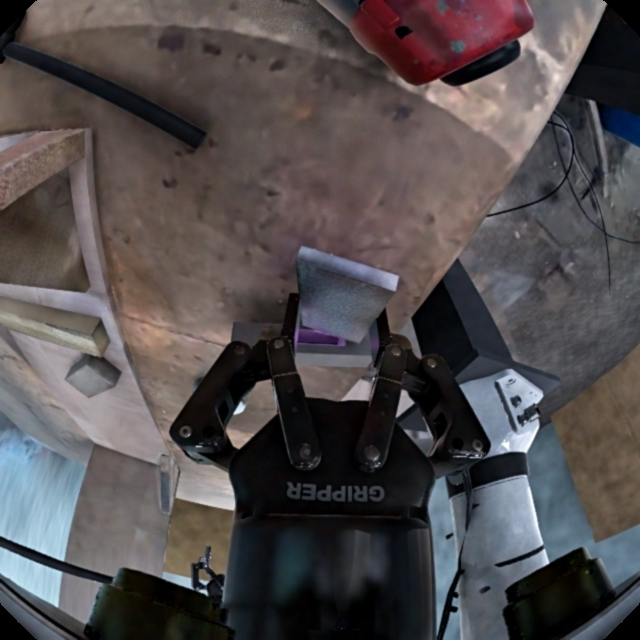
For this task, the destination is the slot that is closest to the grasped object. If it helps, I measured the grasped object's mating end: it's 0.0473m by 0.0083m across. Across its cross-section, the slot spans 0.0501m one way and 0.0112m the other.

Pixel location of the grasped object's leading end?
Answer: (332, 329)
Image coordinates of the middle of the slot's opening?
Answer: (310, 337)
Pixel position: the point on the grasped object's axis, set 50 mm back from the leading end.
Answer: (337, 309)
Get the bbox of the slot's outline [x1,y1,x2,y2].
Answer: [279, 329, 341, 344]
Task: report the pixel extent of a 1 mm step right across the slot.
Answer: 1.2
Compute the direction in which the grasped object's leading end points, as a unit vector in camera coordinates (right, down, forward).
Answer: [-0.03, 0.29, 0.96]
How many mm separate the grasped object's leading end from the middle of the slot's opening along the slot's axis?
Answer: Can't tell exactly at this size: roughly 0 to 18 mm. A closer look would help.
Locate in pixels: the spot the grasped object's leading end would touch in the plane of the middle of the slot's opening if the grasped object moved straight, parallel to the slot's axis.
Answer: (331, 334)
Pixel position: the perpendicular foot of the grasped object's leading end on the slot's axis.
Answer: (310, 332)
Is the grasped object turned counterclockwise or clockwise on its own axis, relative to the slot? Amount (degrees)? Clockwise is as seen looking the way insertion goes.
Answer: Clockwise, 15 deg
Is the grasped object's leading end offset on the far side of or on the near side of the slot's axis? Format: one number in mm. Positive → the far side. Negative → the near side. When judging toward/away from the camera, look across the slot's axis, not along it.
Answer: 4.0
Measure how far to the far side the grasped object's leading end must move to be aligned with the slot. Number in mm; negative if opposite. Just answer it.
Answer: -4.0
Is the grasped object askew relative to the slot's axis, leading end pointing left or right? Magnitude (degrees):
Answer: Left, 1 deg
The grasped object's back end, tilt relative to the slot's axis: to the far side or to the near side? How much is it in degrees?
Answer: Near side, 5 deg
